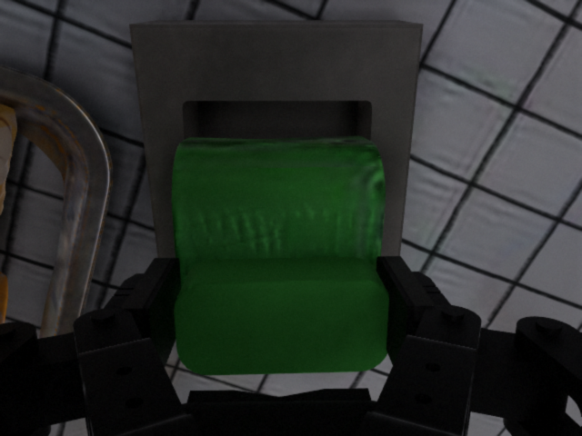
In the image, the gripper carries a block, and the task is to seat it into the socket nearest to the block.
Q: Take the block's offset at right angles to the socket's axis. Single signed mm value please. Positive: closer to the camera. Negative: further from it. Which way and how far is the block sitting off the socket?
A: -10
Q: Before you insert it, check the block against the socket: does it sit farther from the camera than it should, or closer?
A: Farther
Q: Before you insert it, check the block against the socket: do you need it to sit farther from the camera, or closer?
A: Closer
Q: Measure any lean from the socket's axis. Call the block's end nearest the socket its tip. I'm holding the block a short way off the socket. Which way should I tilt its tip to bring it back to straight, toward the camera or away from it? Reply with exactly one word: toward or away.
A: toward
